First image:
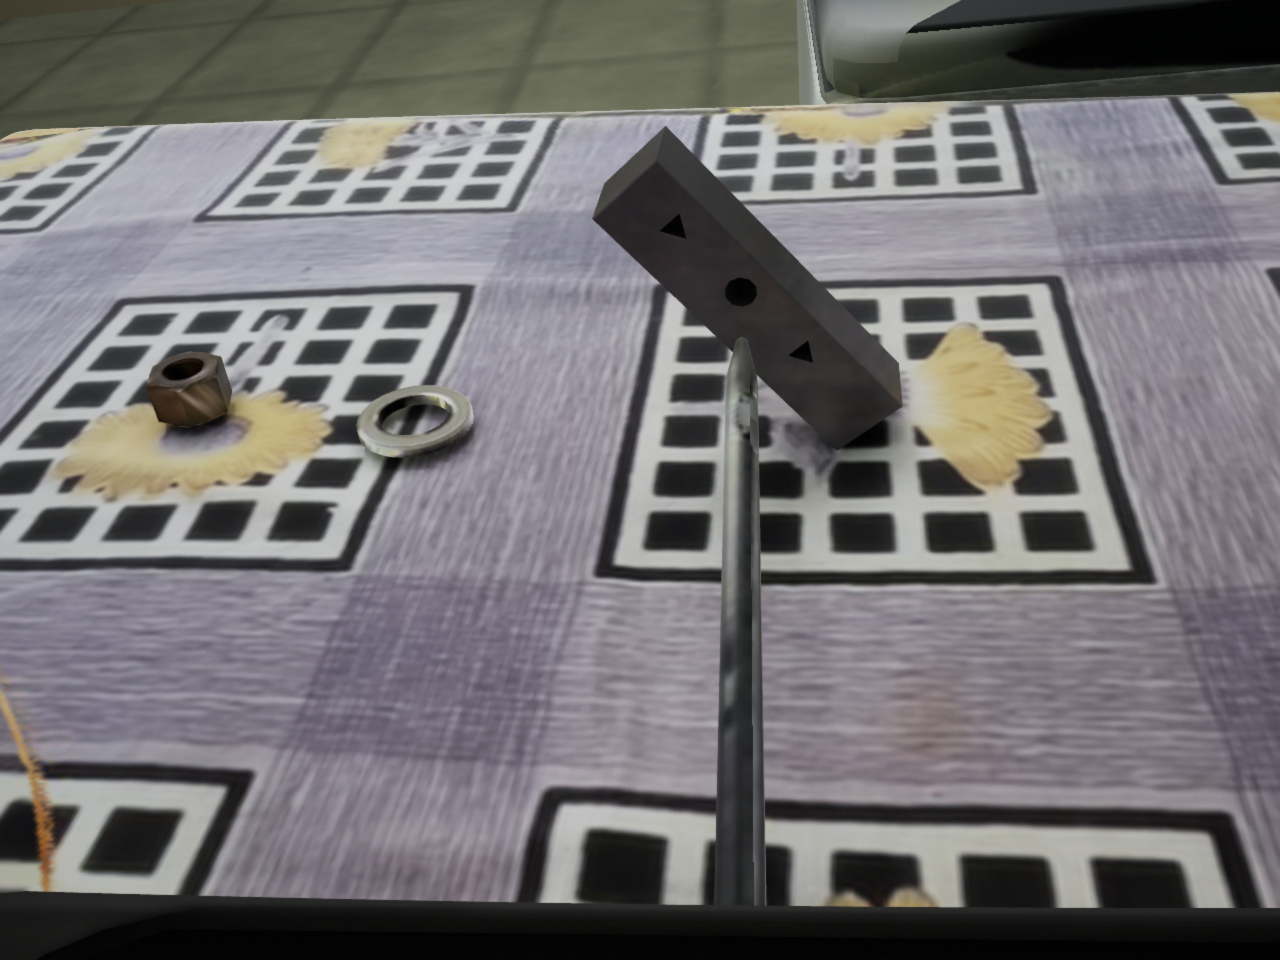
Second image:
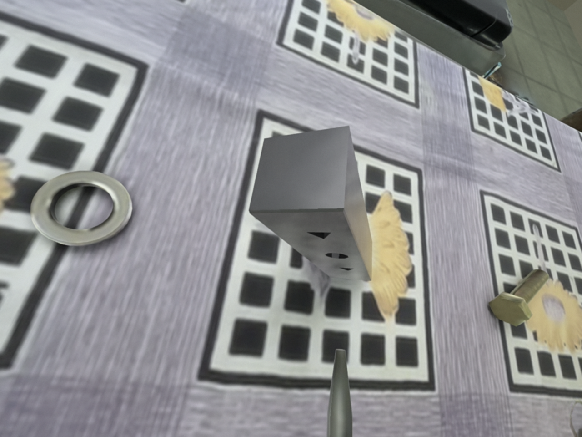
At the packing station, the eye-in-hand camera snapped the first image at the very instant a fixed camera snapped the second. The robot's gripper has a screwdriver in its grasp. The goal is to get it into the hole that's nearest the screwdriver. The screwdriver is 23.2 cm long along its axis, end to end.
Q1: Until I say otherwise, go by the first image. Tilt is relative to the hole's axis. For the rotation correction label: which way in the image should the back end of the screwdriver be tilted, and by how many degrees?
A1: Left, 2°
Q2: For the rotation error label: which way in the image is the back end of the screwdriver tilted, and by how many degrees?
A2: Right, 2°
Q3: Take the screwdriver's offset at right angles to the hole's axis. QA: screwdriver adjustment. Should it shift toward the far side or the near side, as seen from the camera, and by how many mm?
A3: Far side, 2.7 mm
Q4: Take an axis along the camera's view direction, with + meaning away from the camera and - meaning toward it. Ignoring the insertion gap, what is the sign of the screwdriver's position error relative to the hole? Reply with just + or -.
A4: -
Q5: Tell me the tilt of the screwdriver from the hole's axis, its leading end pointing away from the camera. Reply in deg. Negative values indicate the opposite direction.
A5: 1
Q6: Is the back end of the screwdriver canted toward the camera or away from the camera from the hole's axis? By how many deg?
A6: Toward, 1°
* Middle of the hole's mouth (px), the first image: x=740, y=292
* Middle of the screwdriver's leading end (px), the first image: x=742, y=342
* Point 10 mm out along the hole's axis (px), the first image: x=738, y=314
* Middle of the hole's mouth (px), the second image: x=336, y=255
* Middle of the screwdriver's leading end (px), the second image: x=340, y=349
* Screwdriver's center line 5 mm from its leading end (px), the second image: x=340, y=370
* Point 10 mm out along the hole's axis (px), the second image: x=334, y=288
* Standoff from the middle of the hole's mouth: 26.1 mm
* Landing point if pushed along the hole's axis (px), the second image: x=345, y=255
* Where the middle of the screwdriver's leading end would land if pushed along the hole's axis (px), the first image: x=748, y=282
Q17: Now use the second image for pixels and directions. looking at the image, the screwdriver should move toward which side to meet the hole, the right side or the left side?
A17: the left side
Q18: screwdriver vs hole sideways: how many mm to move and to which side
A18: 2.8 mm, left
